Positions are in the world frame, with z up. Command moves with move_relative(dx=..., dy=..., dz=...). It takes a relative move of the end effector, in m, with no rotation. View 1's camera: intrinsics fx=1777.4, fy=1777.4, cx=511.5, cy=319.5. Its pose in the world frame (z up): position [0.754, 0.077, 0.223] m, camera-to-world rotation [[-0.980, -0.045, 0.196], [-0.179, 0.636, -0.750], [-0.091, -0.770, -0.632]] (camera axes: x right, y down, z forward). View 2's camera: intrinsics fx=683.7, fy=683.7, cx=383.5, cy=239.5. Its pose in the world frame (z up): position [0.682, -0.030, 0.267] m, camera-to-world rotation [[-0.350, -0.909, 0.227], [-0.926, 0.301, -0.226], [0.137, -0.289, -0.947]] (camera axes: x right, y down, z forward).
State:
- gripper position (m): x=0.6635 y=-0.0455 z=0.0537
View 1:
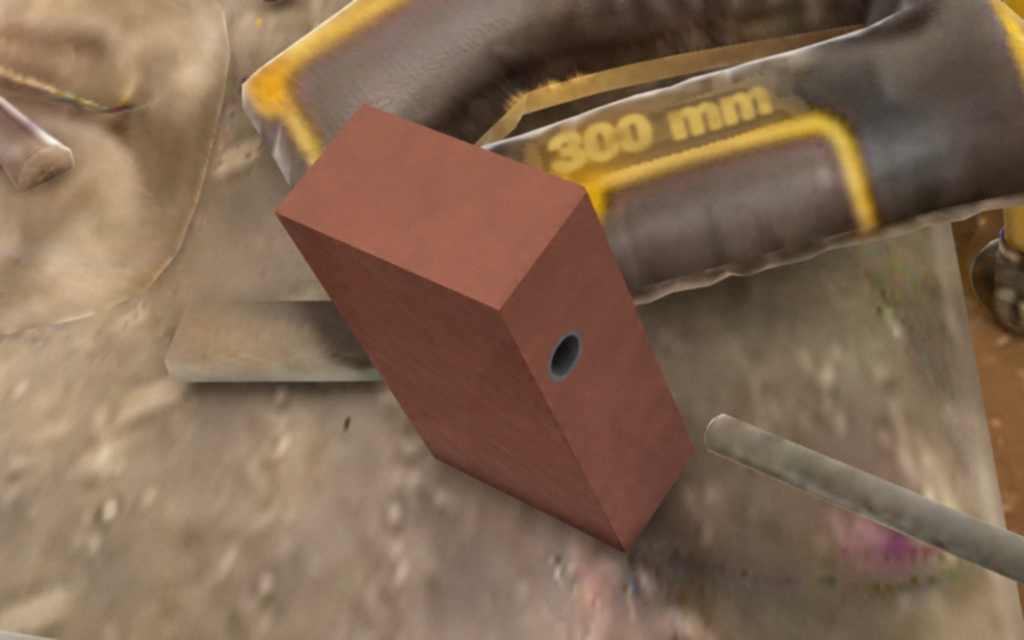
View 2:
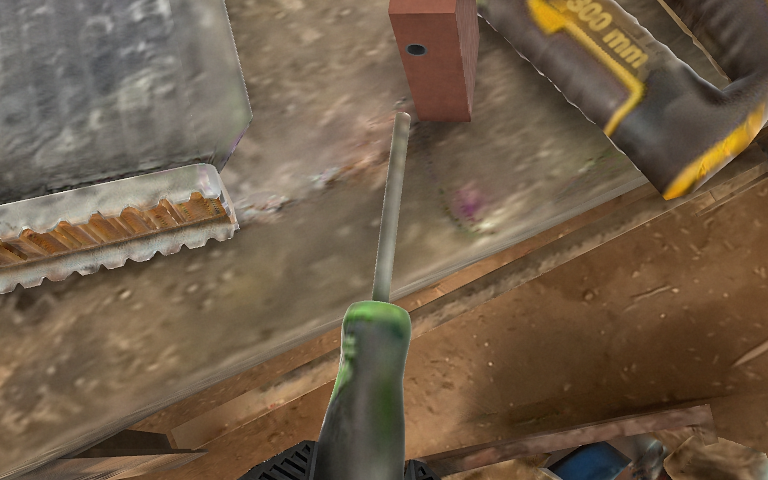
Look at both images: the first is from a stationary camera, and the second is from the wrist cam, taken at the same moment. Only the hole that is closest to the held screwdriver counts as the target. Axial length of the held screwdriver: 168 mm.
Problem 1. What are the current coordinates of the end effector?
x=0.6635 y=-0.0455 z=0.0537
